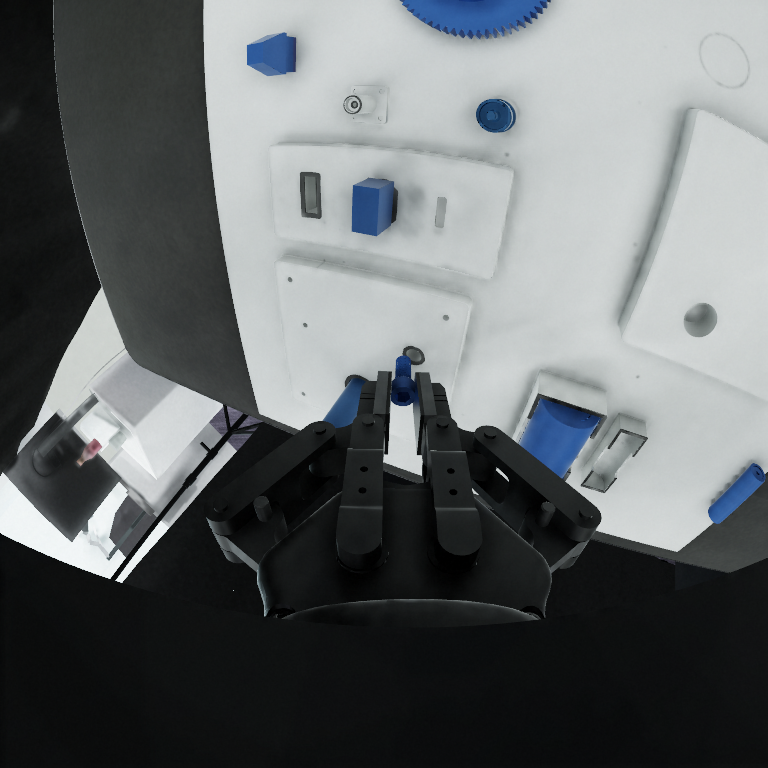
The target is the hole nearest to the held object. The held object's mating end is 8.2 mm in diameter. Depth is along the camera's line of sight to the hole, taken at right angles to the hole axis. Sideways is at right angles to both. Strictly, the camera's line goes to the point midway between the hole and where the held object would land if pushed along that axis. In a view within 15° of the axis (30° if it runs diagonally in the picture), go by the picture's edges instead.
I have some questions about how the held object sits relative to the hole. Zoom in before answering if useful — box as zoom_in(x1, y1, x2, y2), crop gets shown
zoom_in(340, 320, 440, 420)
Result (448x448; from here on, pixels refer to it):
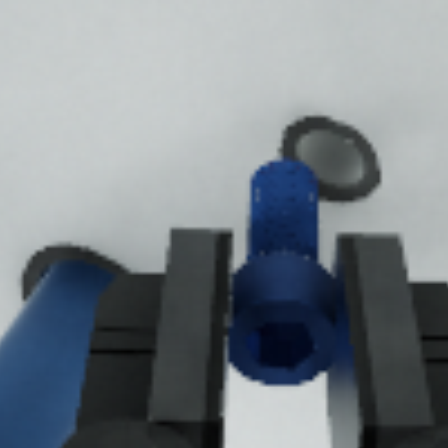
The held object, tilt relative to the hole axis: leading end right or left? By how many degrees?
left, 18°
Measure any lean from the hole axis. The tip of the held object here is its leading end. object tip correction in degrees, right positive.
18
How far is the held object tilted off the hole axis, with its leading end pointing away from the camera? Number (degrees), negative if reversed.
9
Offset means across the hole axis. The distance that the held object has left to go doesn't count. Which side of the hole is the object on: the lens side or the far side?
the far side
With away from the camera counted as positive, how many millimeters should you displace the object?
-1.9 mm
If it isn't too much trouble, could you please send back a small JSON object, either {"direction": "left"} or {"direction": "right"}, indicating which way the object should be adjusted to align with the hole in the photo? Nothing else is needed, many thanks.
{"direction": "right"}
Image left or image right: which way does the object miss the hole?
Image left
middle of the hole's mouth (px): (329, 160)
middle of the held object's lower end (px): (283, 183)
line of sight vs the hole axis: 41°
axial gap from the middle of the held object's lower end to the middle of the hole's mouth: 5.6 mm
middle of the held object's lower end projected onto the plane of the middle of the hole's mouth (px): (299, 156)
